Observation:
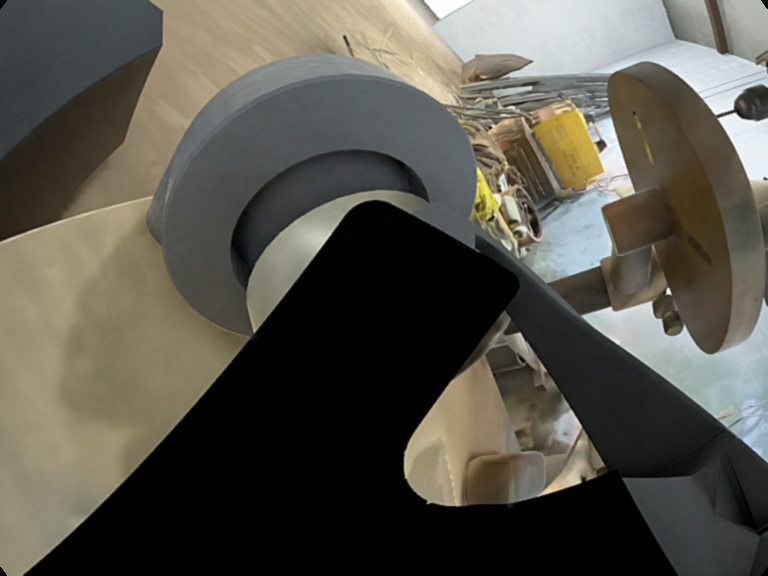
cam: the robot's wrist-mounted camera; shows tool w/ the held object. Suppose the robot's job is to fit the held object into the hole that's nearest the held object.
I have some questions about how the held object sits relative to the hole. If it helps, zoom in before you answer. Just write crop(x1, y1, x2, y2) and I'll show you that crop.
crop(170, 0, 520, 350)
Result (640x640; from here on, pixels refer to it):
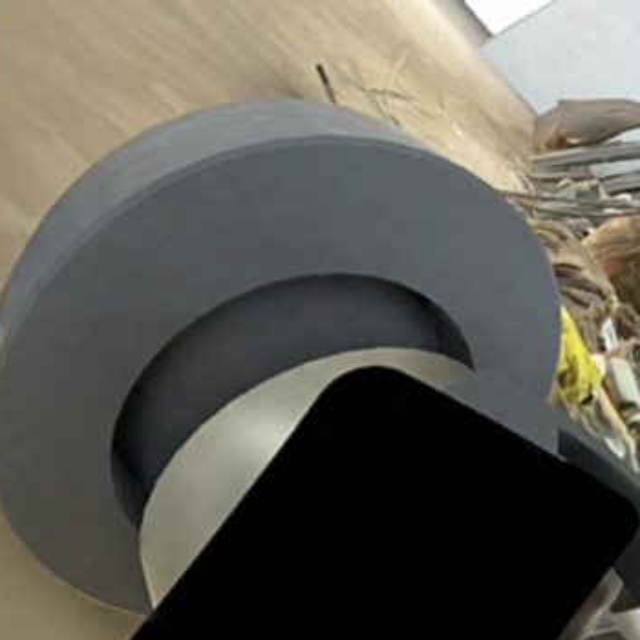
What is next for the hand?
Shift the held object 2.5 mm nearer to the camera. Then push it straight in.
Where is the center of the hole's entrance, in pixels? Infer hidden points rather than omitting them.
[304, 448]
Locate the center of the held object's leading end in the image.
[335, 513]
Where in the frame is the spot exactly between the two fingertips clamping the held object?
[403, 566]
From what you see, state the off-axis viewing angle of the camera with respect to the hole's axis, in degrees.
47
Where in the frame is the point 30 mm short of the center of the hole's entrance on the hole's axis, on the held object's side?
[383, 612]
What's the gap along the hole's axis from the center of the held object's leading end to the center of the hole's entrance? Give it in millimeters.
11.7 mm
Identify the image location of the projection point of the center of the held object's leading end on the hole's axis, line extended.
[331, 504]
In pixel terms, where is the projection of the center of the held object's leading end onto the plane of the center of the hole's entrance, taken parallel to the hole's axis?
[309, 458]
